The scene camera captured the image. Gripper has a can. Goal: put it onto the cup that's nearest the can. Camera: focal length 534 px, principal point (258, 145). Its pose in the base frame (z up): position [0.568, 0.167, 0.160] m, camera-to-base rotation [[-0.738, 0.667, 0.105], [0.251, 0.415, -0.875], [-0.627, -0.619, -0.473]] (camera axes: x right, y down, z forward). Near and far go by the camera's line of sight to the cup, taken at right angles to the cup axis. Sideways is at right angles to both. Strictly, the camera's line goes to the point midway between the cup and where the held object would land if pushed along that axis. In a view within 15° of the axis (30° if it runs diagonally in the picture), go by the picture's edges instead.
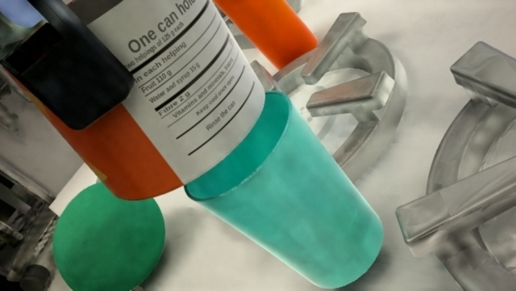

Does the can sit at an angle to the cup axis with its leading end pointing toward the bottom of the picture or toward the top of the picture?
Down
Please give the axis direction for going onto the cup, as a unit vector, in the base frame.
[0.00, 0.00, -1.00]
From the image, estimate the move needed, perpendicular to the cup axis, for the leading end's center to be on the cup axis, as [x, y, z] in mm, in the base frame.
[-11.9, 10.5, 0.0]
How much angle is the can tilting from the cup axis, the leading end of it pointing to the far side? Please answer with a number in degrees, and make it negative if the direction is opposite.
2
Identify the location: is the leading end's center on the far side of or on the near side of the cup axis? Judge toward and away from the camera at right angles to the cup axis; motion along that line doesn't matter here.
Far side
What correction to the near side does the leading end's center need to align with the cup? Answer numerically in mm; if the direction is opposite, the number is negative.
12.5
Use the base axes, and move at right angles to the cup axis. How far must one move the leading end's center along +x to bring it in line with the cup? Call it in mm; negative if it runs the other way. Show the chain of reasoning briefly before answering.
Move toward the bottom of the picture ≈ -9.8 mm, along [0.98, 0.18, 0.00]
Move to the far side ≈ -12.5 mm, along [0.18, -0.98, 0.00]
x: -9.8 × 0.98 + -12.5 × 0.18 = -11.9 mm
Final answer: -11.9
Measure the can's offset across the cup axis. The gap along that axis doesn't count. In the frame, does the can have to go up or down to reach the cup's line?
It has to go up in the frame.
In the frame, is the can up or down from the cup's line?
It's down from the line in the frame.
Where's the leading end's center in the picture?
(186, 136)
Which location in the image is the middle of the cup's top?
(234, 142)
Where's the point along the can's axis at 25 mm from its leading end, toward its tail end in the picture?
(146, 80)
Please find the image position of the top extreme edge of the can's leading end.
(257, 83)
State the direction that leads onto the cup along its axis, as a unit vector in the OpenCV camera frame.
[0.63, 0.62, 0.47]
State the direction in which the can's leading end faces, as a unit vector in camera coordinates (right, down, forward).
[0.47, 0.74, 0.48]
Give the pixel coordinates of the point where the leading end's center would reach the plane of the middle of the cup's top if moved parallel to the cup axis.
(204, 152)
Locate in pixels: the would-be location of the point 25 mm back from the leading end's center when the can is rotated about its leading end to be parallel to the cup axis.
(135, 89)
